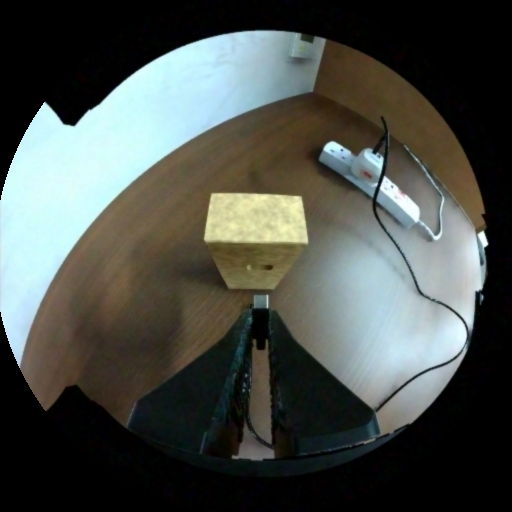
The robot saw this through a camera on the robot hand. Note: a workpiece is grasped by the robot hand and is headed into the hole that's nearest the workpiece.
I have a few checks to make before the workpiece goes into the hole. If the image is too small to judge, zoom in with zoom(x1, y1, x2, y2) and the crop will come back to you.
zoom(190, 250, 330, 390)
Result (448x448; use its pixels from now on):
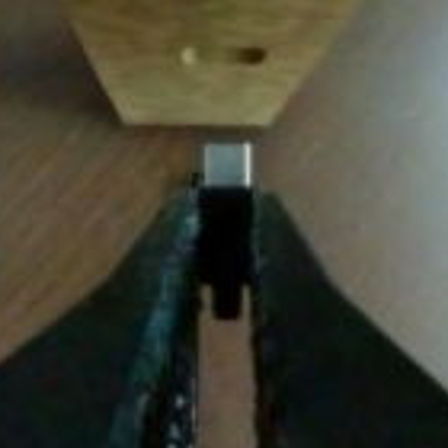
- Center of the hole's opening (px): [224, 56]
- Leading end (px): [227, 144]
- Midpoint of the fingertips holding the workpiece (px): [227, 221]
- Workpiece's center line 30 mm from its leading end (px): [227, 309]
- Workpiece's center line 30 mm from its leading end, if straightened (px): [227, 312]
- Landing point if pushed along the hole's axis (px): [227, 50]
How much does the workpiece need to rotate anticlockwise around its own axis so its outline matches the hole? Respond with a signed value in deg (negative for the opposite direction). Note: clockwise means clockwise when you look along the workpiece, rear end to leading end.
+2
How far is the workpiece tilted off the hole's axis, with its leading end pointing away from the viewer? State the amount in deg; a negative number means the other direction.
-6
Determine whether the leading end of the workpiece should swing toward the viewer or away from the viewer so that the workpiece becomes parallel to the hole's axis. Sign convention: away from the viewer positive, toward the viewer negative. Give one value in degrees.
+6
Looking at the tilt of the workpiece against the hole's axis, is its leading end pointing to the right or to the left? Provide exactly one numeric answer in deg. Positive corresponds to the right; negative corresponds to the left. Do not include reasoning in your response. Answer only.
0
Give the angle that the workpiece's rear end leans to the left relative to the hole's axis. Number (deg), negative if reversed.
0
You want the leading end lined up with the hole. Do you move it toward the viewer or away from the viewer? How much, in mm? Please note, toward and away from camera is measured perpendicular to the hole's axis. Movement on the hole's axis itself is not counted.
Away, 3 mm
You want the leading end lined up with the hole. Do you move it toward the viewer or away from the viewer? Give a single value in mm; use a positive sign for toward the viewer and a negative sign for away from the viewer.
-3
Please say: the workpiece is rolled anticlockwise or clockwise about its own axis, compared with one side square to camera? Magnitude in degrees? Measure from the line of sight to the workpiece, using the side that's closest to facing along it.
Clockwise, 6°
